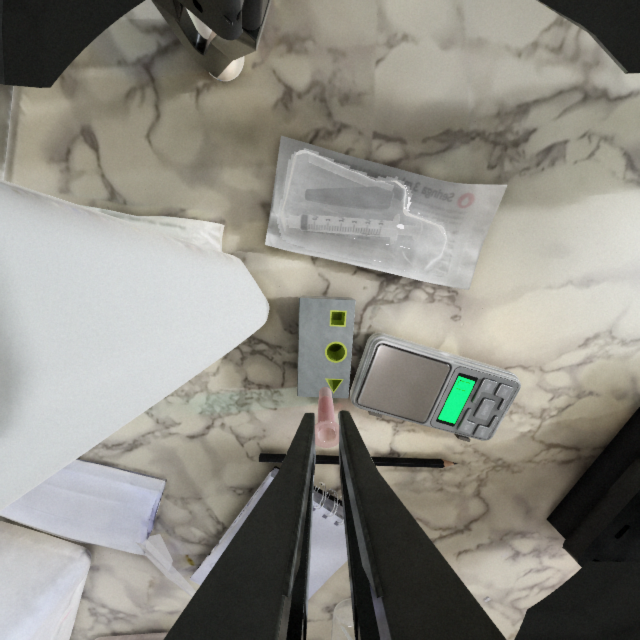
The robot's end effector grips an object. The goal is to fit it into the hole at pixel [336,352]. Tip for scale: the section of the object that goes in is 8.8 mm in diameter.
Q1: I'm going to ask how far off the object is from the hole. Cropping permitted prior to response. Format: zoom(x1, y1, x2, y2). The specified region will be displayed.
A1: zoom(260, 310, 410, 460)
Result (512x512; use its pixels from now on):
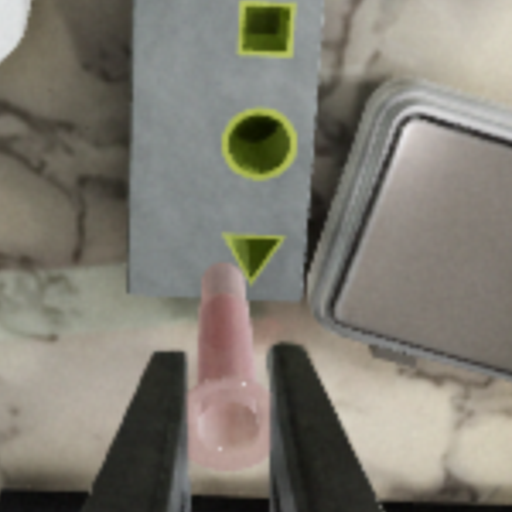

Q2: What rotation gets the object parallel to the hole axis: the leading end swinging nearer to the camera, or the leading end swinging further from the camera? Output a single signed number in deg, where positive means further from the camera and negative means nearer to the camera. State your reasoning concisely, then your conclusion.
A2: If it were straight, the object would be seen about 31° from end-on
It's seen about 35° from end-on
Its tail end leans 35 - 31 = 4° further from the camera, so its leading end points nearer to the camera
=> 4

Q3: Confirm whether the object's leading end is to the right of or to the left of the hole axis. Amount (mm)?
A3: 9.9 mm left

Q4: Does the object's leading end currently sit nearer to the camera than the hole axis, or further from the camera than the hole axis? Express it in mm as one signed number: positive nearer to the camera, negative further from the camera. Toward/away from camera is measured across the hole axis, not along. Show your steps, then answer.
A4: Leading end at (222, 281), hole at (259, 144)
Gap along the axis ≈ 15.2 mm
Pushed straight in, it lands at (221, 240)
Its miss has a component of 92.2 px further from the camera
Scale that way ≈ 4.58 px/mm
Offset = 92.2 / 4.58 = 20.1 mm
=> -20.1

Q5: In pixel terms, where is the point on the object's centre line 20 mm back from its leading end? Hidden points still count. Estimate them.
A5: (225, 360)

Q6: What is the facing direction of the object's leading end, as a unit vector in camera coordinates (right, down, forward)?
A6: [0.00, -0.25, 0.97]

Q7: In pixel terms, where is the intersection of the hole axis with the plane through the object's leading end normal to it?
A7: (265, 174)

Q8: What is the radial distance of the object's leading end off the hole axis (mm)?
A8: 22.4

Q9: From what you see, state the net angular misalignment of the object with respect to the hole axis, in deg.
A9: 4
